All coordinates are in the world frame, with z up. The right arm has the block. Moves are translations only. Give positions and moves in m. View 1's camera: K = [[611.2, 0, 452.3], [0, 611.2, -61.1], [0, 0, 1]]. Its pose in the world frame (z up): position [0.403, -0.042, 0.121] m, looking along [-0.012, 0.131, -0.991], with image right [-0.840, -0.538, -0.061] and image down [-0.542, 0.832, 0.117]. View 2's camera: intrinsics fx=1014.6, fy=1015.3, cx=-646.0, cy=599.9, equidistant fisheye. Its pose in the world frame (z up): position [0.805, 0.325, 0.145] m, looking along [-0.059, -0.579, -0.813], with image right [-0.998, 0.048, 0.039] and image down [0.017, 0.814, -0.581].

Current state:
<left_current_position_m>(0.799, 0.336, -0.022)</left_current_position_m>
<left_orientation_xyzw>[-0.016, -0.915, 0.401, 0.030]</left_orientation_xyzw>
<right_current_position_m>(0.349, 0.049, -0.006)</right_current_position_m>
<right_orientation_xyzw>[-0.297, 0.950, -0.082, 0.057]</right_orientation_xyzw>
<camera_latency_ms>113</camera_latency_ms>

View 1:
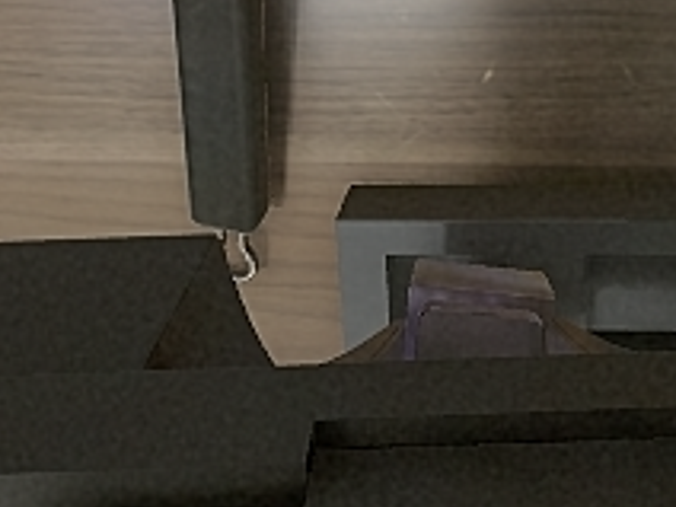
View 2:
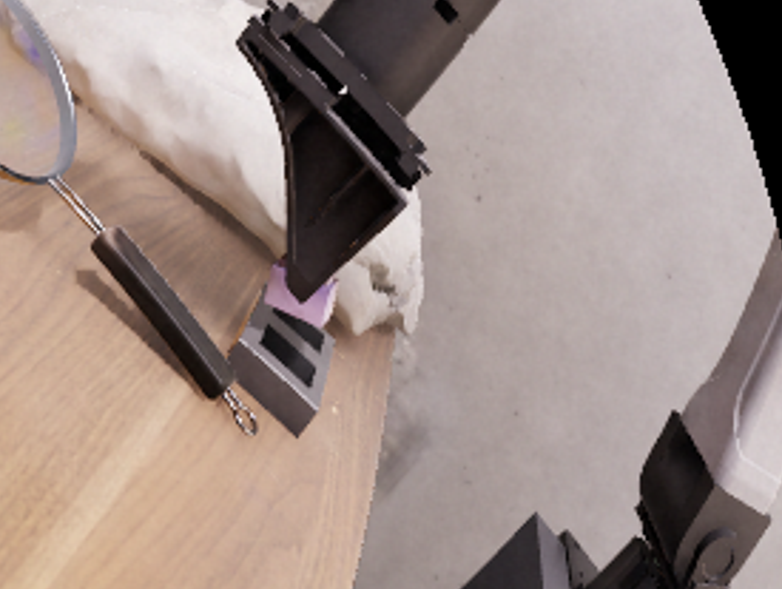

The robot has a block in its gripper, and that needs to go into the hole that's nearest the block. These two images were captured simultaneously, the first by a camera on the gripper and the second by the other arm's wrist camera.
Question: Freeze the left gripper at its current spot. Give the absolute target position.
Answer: (0.799, 0.336, -0.022)
